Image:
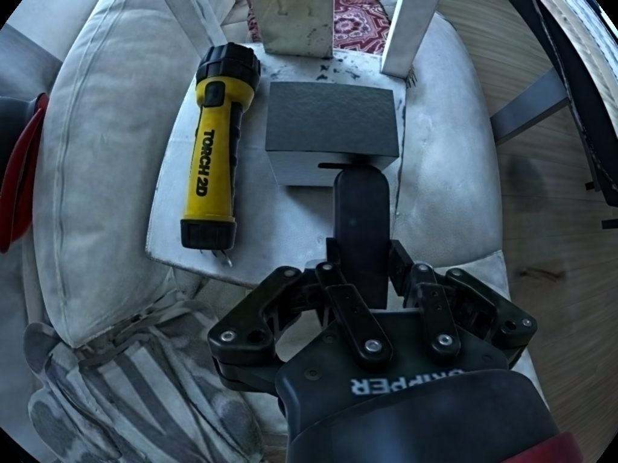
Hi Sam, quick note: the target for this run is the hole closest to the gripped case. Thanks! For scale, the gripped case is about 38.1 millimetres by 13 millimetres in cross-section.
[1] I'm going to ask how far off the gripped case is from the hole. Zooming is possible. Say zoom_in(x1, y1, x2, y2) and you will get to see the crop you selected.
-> zoom_in(270, 150, 480, 360)
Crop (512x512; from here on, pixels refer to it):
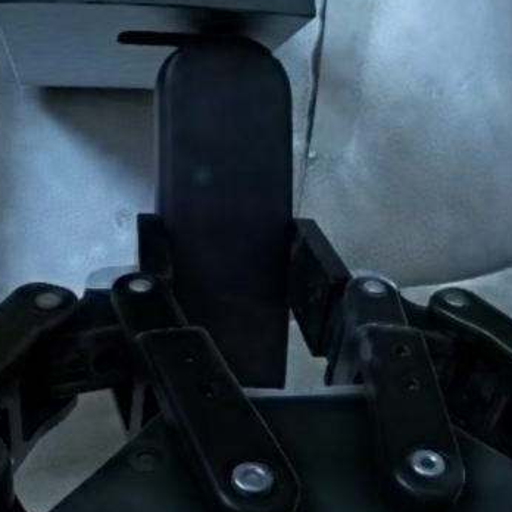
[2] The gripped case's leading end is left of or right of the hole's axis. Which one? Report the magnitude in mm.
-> 10.7 mm right
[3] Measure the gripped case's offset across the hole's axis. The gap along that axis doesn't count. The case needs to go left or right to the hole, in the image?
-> Left
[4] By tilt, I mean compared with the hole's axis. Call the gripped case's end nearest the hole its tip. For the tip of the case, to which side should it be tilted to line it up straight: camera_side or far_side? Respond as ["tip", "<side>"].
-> ["tip", "far_side"]
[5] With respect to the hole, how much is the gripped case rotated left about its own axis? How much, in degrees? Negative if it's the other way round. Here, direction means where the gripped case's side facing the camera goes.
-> -3
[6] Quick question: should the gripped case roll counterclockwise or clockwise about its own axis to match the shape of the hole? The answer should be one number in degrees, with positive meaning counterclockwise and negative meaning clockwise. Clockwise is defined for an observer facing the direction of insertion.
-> +3
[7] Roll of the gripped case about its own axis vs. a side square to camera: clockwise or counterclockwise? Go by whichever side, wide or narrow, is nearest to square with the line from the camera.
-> clockwise
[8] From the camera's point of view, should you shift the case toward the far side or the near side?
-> The far side
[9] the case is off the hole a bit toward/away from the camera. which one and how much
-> toward, 5.6 mm
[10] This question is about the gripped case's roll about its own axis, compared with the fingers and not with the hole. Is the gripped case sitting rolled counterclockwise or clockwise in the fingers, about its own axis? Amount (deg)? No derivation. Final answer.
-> 6° clockwise
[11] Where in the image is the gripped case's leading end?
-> [221, 36]
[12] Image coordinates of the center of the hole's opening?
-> [184, 40]
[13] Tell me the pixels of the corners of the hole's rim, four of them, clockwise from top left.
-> [119, 30], [255, 37], [242, 50], [115, 44]
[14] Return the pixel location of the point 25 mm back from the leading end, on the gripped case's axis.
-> [223, 125]
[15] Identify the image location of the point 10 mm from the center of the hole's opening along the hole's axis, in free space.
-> [184, 73]
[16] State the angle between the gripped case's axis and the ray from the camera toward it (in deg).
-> 76
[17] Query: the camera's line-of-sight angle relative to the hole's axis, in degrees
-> 73
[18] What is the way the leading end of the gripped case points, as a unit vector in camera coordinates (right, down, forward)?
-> [0.00, -1.00, -0.02]
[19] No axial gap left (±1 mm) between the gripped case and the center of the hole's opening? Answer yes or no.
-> yes
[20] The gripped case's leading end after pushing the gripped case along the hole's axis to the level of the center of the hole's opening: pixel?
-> [221, 34]
